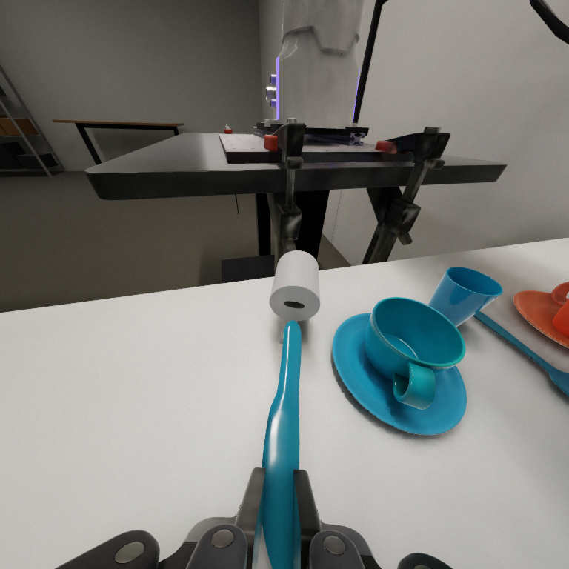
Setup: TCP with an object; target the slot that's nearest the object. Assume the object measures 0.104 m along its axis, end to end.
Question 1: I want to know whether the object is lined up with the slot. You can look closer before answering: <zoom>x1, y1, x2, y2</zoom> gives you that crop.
<zoom>230, 280, 340, 390</zoom>
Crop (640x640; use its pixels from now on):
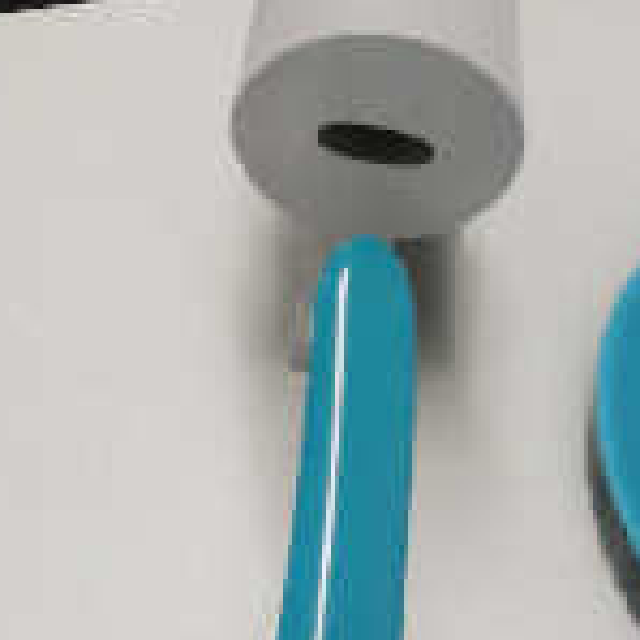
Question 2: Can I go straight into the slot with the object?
No. Swing the object's rear end 8° nearer to the camera, pivoting on its leading end. Shift the object 5.4 mm nearer to the camera. Then push it straight in.
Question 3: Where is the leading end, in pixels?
(368, 239)
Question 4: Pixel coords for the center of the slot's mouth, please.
(375, 145)
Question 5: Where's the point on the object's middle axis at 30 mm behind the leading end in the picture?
(350, 494)
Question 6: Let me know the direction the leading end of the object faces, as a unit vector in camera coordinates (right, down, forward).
[0.09, -0.74, 0.66]
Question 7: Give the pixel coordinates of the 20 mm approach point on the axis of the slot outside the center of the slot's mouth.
(364, 276)
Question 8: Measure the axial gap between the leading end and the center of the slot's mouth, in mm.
10.5 mm
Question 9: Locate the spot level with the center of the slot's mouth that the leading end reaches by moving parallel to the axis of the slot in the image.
(373, 174)
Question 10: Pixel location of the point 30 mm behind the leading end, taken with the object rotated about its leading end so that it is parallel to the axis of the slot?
(347, 477)
